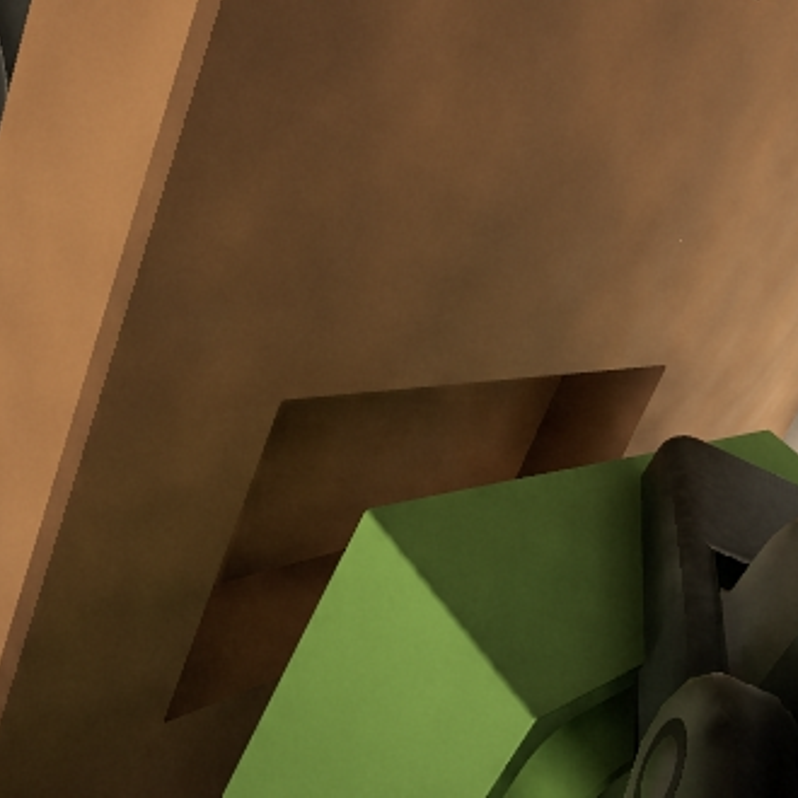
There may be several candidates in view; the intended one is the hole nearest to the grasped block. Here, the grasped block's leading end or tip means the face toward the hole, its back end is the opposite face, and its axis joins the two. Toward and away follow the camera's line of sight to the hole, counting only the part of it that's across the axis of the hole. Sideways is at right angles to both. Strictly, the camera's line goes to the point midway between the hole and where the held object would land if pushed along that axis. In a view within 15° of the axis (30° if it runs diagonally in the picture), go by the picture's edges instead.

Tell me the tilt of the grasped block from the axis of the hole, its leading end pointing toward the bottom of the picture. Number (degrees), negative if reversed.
-7.5
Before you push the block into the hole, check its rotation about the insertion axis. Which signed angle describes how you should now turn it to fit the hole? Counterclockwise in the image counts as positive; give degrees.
-2.0°
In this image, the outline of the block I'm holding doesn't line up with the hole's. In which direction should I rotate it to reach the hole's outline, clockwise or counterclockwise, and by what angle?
Clockwise, 2.0°.
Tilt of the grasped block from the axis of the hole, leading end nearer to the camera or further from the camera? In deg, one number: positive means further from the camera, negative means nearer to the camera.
0.0
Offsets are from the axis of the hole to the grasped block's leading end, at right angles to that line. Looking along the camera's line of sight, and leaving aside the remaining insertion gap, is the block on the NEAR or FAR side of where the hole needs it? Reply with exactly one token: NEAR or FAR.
NEAR
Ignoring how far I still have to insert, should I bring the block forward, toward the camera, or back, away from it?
I should bring it back.
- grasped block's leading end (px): (551, 575)
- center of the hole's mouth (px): (470, 504)
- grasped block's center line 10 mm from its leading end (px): (616, 646)
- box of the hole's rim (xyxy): [162, 364, 667, 723]
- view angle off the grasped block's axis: 69.3°
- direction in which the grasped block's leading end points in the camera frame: [-0.66, -0.58, 0.48]
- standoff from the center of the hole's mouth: 14 mm
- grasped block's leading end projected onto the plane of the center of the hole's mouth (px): (461, 500)
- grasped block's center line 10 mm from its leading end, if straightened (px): (625, 636)
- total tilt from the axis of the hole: 7.5°
